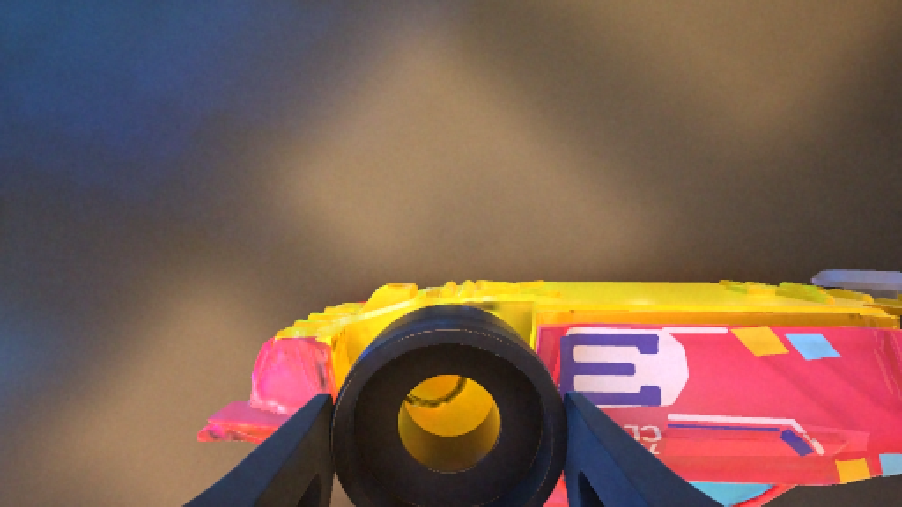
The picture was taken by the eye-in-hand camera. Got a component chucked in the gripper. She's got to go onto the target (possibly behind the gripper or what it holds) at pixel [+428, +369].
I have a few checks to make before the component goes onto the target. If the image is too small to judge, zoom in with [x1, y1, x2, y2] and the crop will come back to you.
[280, 207, 580, 507]
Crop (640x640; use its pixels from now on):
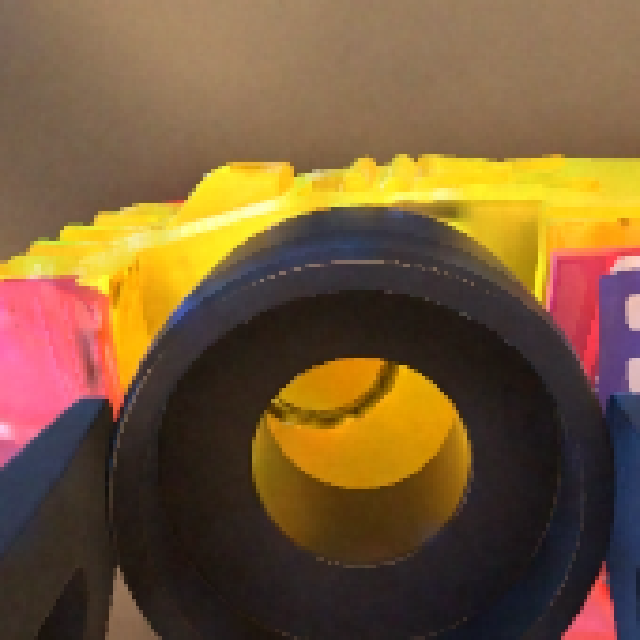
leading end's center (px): (360, 397)
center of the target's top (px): (316, 345)
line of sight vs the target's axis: 15°
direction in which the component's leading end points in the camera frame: [-0.01, -0.15, 0.99]
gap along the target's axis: 0.43 cm
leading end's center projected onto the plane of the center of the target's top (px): (362, 386)
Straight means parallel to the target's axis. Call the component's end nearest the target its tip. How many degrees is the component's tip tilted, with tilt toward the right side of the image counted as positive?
-6°
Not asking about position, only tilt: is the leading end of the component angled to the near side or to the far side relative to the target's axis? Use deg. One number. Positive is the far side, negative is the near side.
-6
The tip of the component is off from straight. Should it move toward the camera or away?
away
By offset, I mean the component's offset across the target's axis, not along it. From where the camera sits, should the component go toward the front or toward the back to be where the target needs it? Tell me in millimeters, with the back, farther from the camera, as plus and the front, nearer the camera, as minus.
-2.9 mm
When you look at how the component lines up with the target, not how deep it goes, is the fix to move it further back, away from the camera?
No
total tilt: 8°
